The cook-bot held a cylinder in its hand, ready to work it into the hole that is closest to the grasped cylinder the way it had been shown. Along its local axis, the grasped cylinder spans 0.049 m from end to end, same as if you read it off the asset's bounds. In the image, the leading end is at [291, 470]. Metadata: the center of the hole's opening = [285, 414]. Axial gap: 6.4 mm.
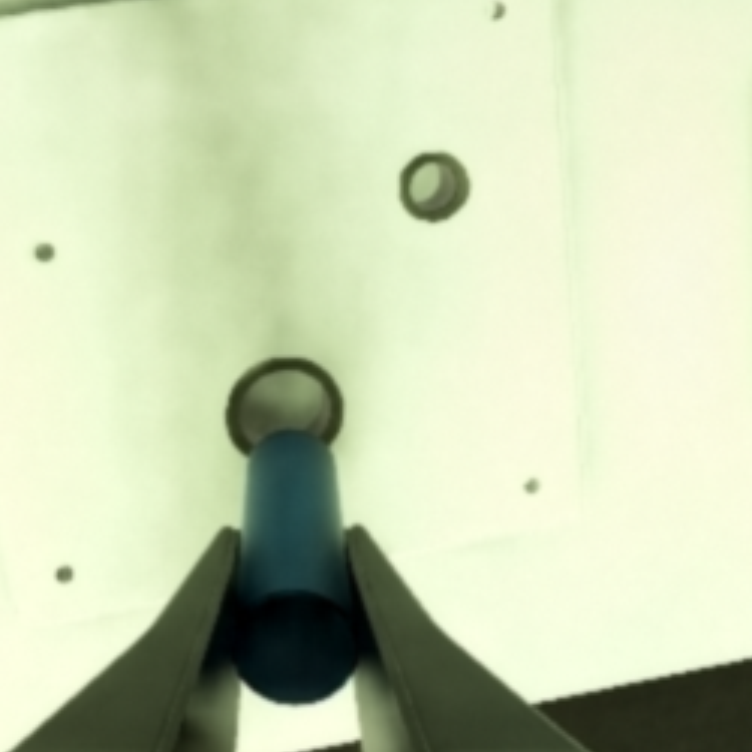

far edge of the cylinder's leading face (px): [305, 510]
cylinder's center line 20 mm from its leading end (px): [292, 528]
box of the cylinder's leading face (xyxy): [246, 427, 336, 511]
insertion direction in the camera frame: [-0.11, -0.20, 0.97]
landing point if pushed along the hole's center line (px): [285, 453]
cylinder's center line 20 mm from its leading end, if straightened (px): [312, 531]
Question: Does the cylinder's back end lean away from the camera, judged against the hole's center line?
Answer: no
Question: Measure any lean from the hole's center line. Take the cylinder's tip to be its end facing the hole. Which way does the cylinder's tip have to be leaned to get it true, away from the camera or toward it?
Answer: Toward
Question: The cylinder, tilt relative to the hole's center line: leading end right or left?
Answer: right
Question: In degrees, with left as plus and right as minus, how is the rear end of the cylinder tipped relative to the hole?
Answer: +8°
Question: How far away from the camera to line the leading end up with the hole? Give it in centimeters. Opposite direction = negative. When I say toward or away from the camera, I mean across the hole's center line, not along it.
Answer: -0.7
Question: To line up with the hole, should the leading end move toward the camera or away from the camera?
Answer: toward
